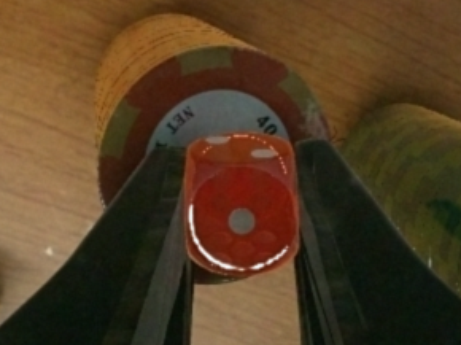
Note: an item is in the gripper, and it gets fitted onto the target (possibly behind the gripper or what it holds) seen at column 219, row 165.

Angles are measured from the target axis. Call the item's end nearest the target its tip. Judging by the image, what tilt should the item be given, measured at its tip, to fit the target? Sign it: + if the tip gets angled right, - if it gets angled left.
-13°
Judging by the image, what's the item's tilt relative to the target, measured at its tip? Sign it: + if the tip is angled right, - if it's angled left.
13°
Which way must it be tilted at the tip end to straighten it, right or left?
left
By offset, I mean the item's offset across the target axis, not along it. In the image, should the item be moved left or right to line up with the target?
Left
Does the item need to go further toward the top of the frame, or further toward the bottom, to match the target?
Further toward the top
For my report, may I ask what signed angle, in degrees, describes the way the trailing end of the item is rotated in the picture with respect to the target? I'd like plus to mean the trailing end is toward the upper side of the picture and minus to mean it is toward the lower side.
-2°
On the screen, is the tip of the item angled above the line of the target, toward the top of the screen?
Yes
